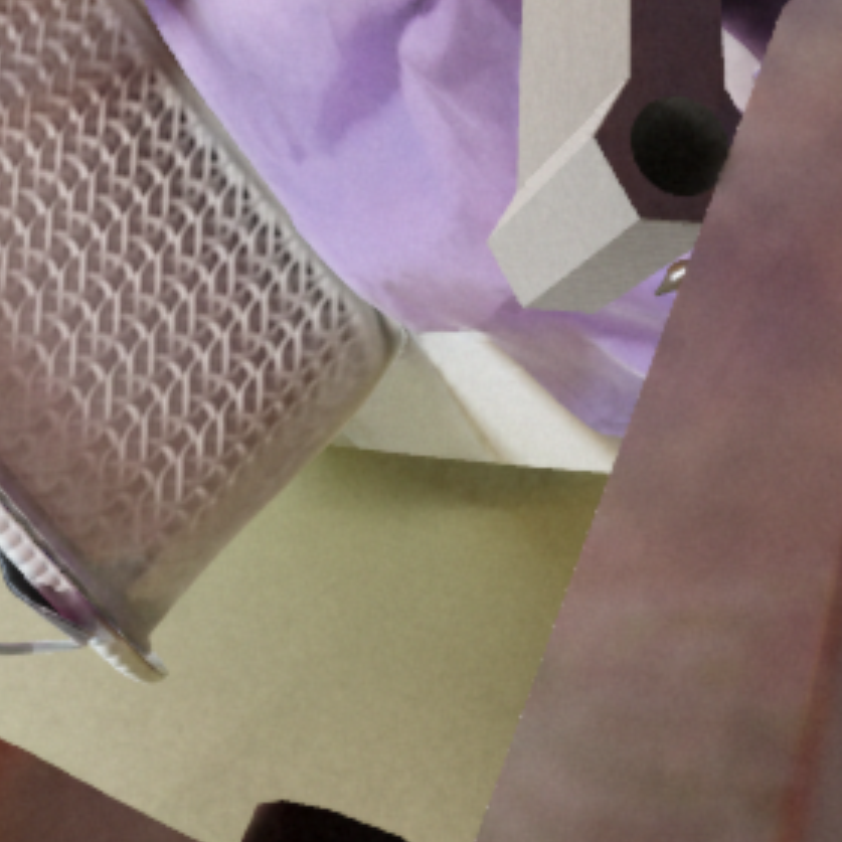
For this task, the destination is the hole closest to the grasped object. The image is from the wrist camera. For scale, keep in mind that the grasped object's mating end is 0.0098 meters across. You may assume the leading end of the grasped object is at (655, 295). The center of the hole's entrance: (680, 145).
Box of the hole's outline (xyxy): [630, 95, 729, 196]
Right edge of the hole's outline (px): (729, 155)
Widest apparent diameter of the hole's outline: 106 px
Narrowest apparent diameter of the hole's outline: 93 px
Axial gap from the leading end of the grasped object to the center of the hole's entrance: 2.8 mm
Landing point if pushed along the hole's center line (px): (645, 301)
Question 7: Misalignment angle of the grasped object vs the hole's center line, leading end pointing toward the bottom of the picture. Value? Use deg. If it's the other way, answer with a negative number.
7.4
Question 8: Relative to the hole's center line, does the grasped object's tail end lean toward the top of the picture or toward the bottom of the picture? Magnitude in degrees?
Up, 7.4°
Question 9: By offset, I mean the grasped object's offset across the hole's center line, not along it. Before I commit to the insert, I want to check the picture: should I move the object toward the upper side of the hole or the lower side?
Move it toward the upper side in the picture.
